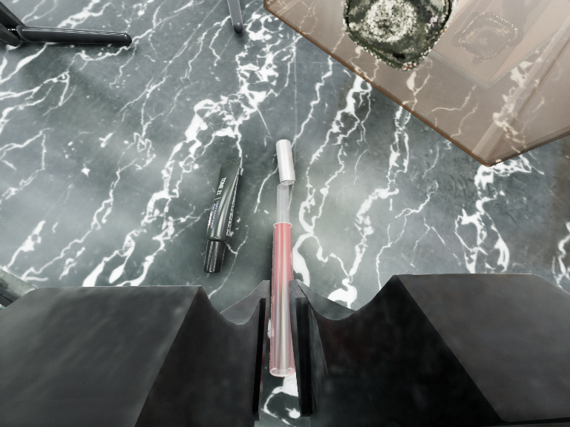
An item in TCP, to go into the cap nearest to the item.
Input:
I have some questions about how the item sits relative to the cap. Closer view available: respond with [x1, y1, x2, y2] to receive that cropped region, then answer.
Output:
[240, 160, 340, 260]
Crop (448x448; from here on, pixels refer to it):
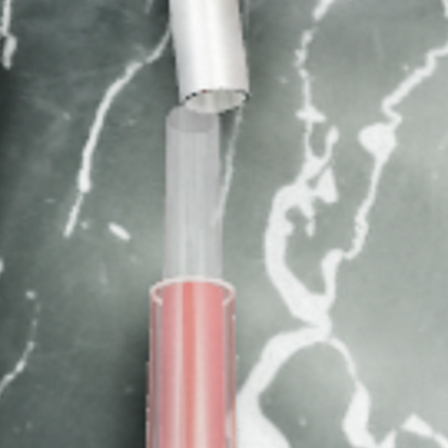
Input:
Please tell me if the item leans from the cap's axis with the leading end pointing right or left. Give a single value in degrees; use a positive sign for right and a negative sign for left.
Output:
+5
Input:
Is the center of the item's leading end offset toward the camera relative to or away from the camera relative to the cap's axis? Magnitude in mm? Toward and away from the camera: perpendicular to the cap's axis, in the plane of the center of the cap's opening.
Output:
Toward, 1.9 mm
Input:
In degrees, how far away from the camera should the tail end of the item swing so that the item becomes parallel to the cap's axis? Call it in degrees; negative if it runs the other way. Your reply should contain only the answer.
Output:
+14
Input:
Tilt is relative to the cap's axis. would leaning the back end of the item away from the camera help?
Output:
yes
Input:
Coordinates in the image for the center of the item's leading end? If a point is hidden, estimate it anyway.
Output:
[193, 119]
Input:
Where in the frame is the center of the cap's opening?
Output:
[215, 101]
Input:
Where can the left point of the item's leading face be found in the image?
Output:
[166, 120]
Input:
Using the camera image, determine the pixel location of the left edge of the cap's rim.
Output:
[185, 104]
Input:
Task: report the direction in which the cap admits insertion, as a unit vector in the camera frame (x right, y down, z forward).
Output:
[-0.11, -0.97, 0.21]
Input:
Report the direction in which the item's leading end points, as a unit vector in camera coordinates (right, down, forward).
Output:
[0.00, -0.90, 0.43]
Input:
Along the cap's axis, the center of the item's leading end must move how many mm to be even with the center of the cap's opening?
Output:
4.0 mm
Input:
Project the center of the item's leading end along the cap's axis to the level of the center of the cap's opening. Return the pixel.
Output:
[191, 100]
